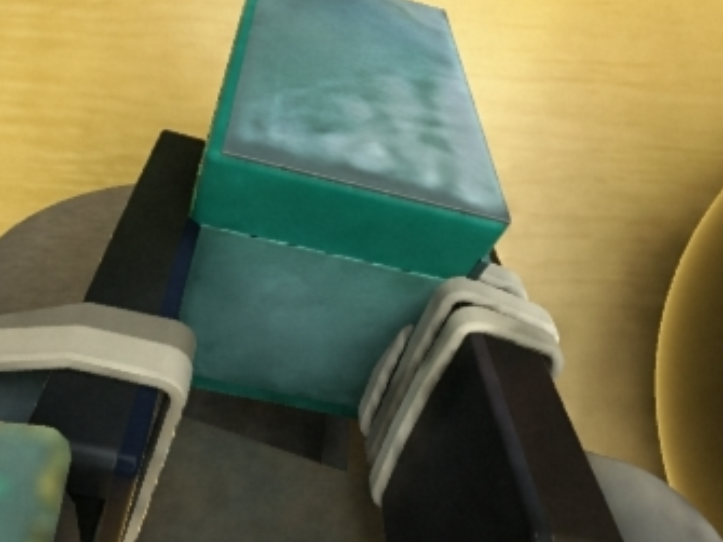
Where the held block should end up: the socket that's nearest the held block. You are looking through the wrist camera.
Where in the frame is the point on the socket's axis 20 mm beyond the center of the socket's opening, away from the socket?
(296, 201)
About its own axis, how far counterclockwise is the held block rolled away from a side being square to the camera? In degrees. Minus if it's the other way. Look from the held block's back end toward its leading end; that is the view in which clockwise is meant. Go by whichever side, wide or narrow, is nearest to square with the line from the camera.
12
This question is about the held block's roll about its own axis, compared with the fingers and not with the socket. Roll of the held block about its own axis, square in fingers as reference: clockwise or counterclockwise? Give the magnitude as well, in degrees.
1° counterclockwise
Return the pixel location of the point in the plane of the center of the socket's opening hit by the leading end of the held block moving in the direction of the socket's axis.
(263, 310)
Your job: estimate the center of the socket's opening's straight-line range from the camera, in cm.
8.9 cm
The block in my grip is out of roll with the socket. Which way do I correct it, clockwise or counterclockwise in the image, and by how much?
Clockwise, by 9°.
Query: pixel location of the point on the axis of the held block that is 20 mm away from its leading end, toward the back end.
(313, 178)
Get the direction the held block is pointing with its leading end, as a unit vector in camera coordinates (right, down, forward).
[-0.25, 0.72, 0.65]
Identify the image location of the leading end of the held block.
(274, 276)
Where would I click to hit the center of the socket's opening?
(258, 316)
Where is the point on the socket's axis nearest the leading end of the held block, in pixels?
(269, 282)
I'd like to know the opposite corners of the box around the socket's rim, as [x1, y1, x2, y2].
[100, 218, 358, 472]
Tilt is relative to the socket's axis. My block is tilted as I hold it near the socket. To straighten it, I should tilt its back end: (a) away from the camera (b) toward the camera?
a
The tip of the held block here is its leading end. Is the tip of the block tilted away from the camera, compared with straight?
Yes
